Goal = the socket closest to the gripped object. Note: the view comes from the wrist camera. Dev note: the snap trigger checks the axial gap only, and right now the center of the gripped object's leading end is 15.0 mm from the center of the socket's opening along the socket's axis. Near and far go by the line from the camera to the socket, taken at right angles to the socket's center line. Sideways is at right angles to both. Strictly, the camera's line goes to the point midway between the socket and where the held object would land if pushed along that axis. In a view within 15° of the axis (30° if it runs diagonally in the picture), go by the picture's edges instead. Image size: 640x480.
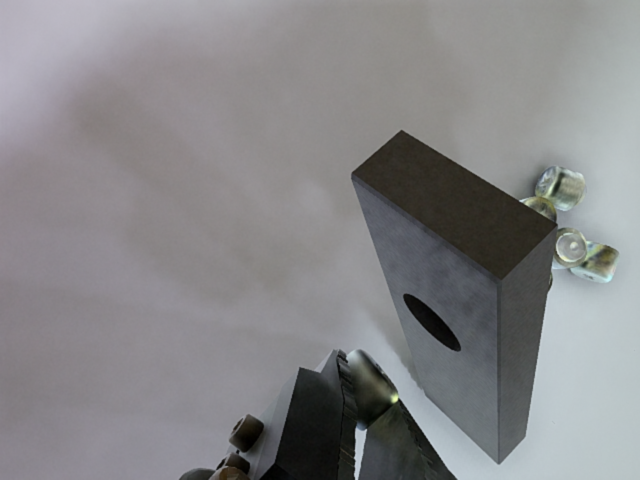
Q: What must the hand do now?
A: Swing the gripped object's back end 4° toward the bottom of the picture and 11° toward the viewer, pivoting on its leading end. Move the gripped object 3.1 mm toward the viewer. Then slide it straight in.

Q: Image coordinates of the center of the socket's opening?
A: [431, 322]

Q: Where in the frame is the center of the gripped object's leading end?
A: [381, 370]

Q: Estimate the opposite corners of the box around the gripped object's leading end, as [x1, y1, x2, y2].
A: [360, 344, 402, 396]

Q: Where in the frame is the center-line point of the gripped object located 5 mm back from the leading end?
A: [364, 384]

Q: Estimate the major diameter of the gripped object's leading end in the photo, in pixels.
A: 66

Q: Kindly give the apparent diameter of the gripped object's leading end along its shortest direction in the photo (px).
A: 5

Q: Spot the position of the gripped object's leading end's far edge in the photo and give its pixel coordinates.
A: [383, 369]

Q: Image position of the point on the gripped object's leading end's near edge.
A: [379, 371]

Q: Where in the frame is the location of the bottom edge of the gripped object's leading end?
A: [402, 396]

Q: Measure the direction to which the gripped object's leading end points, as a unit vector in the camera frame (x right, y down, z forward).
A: [0.76, -0.65, 0.00]

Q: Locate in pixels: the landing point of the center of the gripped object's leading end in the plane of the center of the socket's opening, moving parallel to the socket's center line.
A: [428, 324]

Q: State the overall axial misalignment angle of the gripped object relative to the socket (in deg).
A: 12
